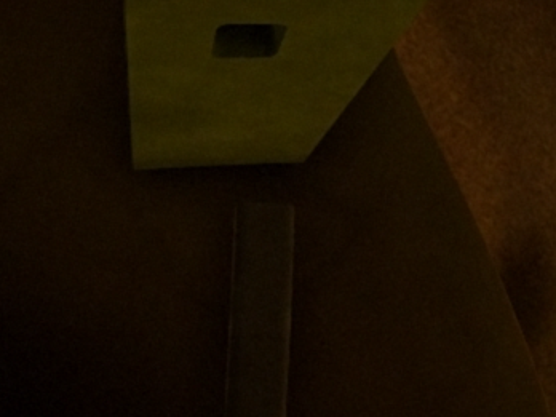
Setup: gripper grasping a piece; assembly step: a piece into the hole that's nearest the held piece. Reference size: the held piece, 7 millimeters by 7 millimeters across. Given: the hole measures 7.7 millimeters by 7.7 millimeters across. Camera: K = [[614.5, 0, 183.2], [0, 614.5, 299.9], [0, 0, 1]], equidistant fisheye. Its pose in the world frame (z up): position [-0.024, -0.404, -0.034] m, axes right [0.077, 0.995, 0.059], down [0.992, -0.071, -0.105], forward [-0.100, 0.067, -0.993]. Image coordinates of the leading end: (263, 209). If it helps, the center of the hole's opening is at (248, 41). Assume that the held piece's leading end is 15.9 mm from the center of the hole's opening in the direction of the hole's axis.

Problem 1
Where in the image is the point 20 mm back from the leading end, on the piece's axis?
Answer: (256, 372)
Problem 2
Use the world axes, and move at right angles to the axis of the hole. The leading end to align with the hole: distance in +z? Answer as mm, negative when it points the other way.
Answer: 13.9
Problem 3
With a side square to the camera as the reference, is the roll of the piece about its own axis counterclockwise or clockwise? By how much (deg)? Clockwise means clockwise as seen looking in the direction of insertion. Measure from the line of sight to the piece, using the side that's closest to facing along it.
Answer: clockwise, 6°
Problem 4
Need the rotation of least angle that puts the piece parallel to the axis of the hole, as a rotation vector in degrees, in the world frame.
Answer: [0, -2, 8]
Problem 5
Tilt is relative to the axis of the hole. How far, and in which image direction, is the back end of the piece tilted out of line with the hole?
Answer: 8° to the left
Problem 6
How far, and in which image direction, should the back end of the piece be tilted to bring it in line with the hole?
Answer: 8° to the right
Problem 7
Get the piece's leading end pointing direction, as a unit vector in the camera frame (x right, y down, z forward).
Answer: [0.06, -1.00, 0.08]
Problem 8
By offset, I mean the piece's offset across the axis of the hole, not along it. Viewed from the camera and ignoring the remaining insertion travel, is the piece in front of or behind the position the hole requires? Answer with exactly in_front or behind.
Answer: behind
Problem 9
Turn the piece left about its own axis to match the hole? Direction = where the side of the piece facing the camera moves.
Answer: no
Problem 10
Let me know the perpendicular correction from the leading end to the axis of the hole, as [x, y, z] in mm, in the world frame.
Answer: [0.0, -2.5, 13.9]
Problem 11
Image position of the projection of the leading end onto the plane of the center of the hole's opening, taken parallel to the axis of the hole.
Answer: (250, 93)
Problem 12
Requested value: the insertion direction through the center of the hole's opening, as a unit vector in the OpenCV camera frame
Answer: [-0.08, -0.99, 0.10]
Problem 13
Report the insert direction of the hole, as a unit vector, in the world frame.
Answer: [-1.00, 0.00, 0.00]
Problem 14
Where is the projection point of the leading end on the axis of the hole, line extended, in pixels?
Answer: (265, 177)
